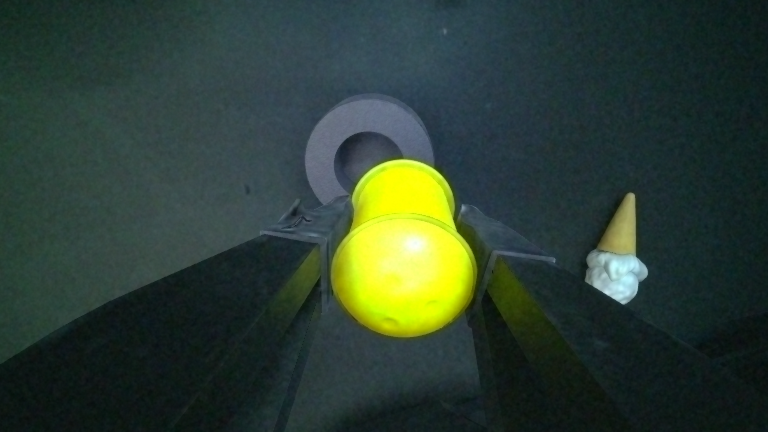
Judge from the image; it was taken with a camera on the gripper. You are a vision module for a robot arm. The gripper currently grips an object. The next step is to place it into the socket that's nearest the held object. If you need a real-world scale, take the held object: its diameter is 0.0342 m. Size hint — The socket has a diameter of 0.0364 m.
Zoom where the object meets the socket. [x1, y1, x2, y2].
[270, 10, 630, 370]
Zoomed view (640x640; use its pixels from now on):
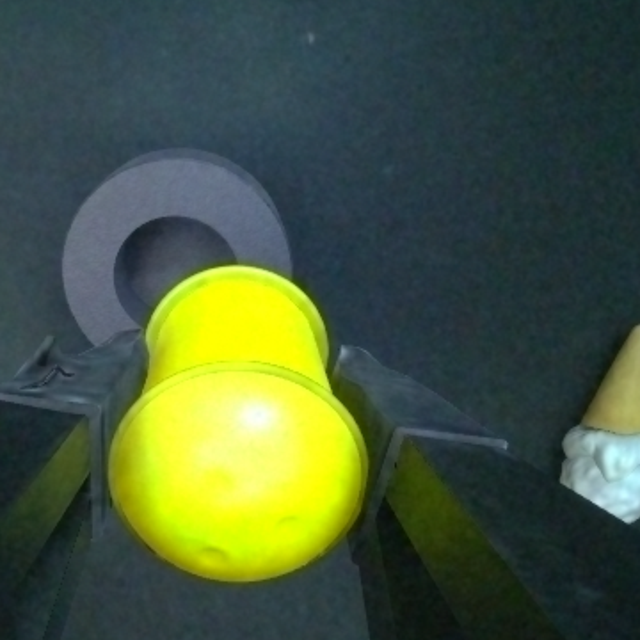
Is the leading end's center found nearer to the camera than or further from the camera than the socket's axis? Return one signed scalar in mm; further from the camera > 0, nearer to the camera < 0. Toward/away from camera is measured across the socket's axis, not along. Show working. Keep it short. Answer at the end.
Leading end at [235, 353], socket at [176, 279]
Gap along the axis ≈ 65.9 mm
Pushed straight in, it lands at [233, 259]
Its miss has a component of 27.4 px nearer to the camera
Scale that way ≈ 3.41 px/mm
Offset = 27.4 / 3.41 = 8.0 mm
Final answer: -8.0
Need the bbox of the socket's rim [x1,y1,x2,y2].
[113, 216, 239, 337]
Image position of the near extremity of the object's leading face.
[248, 265]
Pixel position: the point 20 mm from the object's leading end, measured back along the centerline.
[236, 403]
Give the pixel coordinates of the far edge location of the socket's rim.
[170, 337]
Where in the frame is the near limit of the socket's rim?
[182, 216]
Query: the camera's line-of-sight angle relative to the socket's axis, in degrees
18
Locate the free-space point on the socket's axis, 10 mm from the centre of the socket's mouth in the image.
[173, 290]
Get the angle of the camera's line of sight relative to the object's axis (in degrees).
23
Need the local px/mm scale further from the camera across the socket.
3.3
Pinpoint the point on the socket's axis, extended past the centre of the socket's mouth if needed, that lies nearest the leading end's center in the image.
[150, 381]
